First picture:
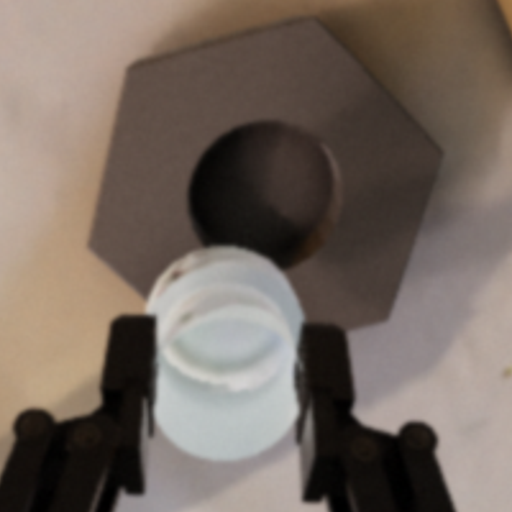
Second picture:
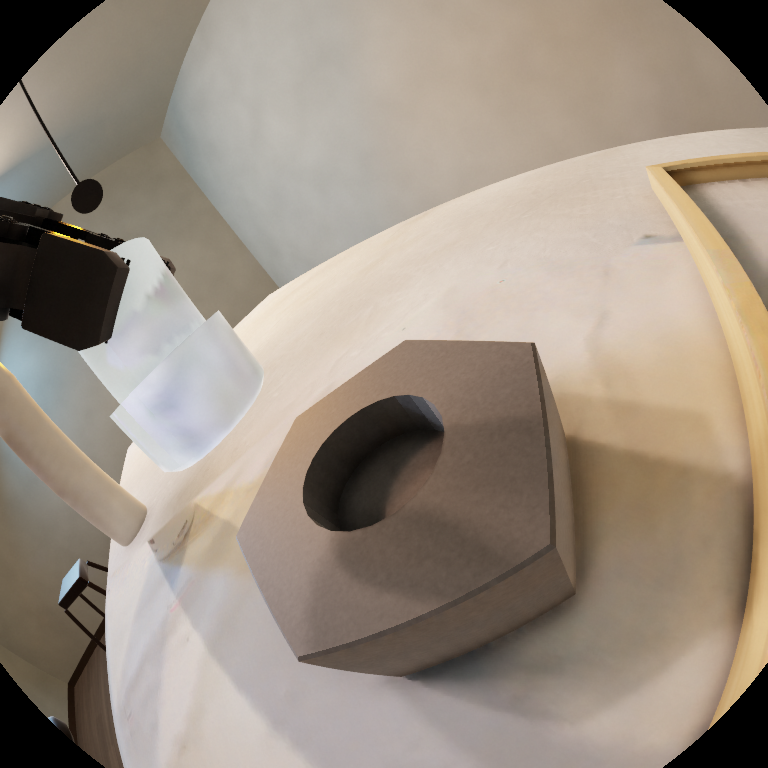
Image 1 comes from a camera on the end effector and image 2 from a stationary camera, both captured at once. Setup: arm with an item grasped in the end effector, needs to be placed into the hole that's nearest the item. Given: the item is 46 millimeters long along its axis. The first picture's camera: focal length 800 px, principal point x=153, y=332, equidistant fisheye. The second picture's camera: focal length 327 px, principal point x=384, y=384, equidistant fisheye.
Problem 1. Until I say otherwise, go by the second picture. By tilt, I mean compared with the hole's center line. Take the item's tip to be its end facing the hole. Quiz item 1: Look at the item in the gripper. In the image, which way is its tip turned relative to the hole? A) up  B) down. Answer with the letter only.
B

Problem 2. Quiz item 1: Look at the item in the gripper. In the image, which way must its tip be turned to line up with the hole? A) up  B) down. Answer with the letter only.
A

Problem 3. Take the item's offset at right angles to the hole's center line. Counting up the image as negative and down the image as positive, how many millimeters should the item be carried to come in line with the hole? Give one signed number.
-19.6 mm

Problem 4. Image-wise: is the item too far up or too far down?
Too far down

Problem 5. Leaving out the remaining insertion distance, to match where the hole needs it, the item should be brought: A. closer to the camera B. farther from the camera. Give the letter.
A

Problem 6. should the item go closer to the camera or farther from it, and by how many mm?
closer to the camera, 17.9 mm

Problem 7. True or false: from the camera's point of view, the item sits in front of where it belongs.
False
